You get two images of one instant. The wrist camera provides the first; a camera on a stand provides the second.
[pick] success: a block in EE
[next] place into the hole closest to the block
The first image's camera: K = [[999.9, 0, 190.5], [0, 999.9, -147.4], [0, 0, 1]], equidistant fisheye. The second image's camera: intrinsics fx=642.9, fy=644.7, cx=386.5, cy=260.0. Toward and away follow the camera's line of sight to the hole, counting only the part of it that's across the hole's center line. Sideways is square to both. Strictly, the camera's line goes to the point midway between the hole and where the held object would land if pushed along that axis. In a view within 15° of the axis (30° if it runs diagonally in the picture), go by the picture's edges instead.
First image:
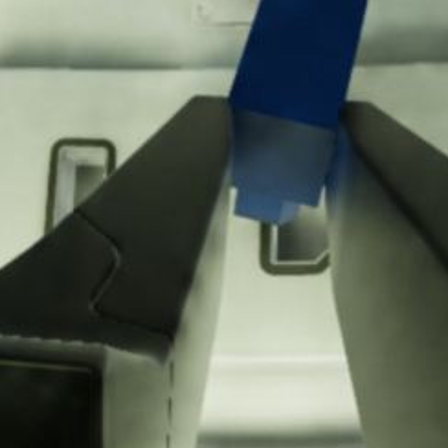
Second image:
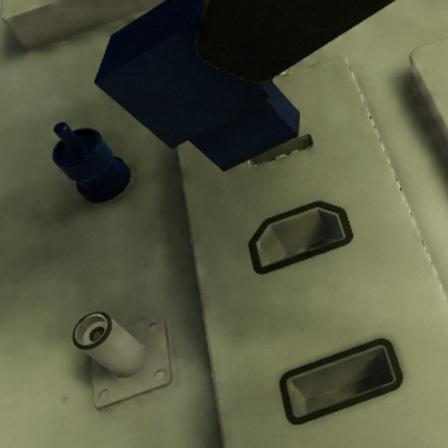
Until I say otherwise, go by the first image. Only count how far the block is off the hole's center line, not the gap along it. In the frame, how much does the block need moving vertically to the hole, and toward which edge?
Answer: 2.2 mm, toward the top edge
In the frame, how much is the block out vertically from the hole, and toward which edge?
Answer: 2.2 mm, toward the bottom edge
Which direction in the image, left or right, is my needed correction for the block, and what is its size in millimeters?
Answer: Right, 3.3 mm
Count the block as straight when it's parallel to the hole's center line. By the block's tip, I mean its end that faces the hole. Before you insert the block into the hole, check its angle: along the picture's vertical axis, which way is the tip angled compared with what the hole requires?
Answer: Down
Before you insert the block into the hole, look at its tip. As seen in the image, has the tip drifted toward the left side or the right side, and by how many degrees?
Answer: The left side, 8 degrees
